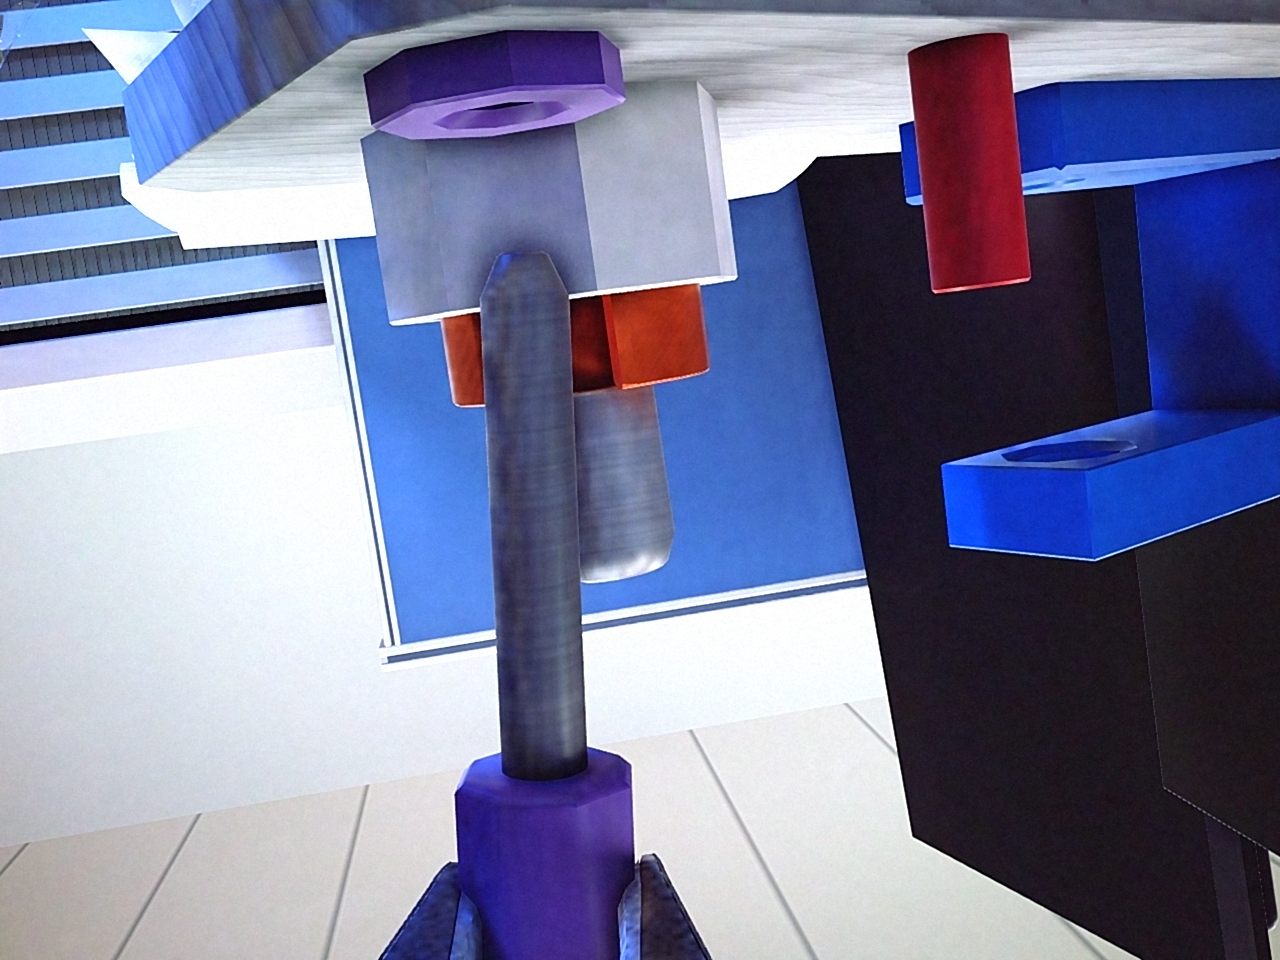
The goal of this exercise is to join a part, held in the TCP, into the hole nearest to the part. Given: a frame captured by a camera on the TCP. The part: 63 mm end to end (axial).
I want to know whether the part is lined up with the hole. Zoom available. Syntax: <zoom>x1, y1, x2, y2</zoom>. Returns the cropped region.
<zoom>200, 0, 920, 720</zoom>
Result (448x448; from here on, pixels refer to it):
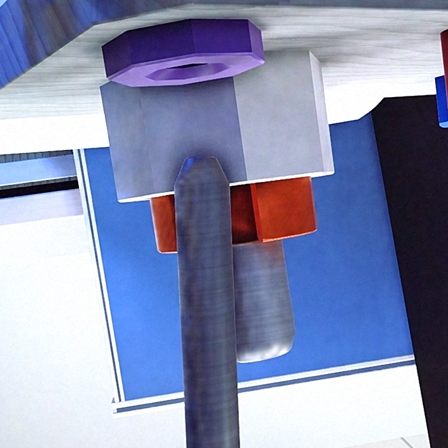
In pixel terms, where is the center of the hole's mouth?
[187, 71]
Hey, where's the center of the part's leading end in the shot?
[200, 157]
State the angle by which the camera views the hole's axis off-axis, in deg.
80.7°
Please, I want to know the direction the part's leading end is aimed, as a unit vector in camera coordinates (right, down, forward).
[-0.04, -1.00, -0.09]
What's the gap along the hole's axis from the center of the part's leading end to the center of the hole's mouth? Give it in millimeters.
10.2 mm
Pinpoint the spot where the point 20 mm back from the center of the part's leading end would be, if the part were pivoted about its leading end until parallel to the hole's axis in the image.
[223, 313]
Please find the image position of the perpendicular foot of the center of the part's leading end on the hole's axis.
[199, 156]
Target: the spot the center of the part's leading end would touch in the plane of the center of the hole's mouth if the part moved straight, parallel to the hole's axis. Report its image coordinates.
[188, 74]
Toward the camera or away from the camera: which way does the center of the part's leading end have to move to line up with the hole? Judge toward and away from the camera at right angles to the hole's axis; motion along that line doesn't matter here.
toward
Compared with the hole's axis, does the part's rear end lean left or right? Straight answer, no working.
left
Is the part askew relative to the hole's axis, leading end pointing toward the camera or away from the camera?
away
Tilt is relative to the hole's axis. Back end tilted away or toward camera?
toward
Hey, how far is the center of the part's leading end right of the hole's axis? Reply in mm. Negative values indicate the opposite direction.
0.1
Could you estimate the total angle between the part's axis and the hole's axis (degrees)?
6.1°
